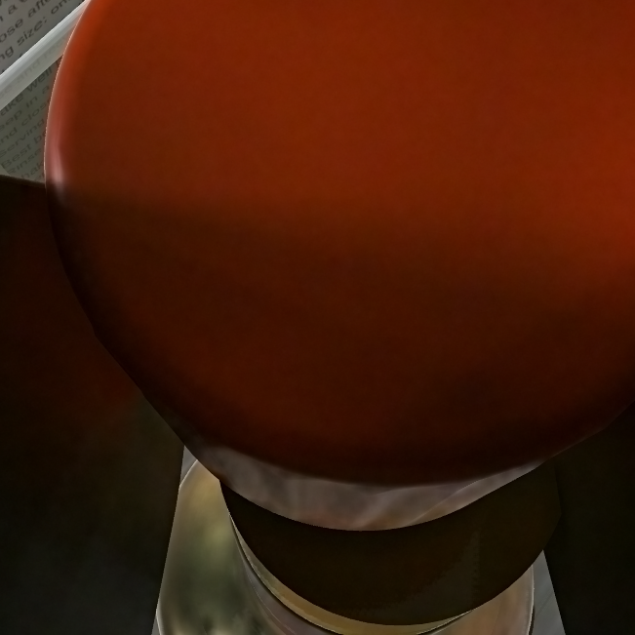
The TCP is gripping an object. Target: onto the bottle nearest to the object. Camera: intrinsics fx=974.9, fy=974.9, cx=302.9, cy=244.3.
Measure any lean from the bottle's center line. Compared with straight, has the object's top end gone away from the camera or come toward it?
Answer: Toward
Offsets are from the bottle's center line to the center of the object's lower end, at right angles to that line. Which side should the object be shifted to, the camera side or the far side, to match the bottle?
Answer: The camera side, 5.1 mm.
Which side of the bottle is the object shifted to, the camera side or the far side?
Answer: The far side, 5.1 mm.
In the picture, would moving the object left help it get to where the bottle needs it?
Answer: No
